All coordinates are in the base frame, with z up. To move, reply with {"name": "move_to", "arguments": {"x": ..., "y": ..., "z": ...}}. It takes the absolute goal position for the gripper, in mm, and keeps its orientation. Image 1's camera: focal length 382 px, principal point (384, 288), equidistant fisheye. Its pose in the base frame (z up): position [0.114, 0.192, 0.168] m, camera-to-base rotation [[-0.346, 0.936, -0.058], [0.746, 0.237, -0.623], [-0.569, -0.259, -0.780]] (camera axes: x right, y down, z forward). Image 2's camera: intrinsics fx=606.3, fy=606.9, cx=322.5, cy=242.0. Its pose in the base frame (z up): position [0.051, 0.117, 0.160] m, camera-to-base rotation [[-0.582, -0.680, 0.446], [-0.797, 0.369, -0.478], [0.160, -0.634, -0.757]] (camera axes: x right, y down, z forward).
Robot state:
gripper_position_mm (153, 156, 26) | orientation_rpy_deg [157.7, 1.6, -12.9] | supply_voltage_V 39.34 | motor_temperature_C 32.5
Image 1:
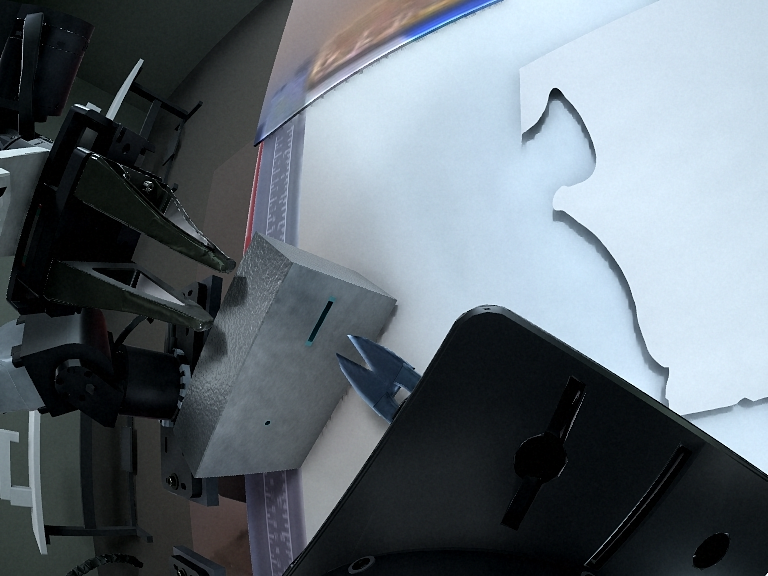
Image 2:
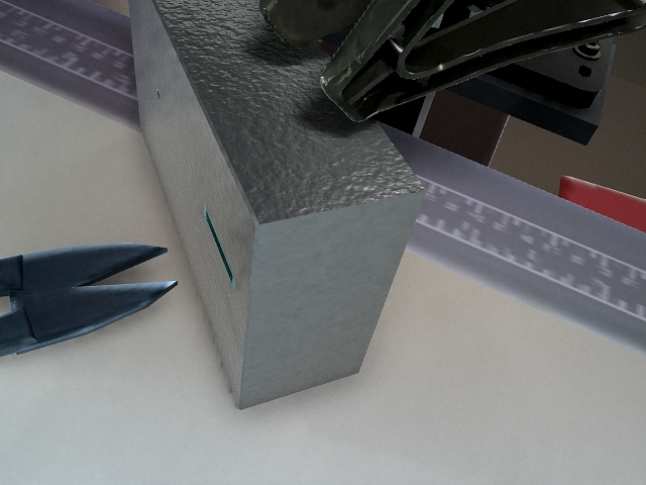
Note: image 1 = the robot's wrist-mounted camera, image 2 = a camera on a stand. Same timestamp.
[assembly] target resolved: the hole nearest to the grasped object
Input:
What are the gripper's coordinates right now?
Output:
(153, 156, 26)
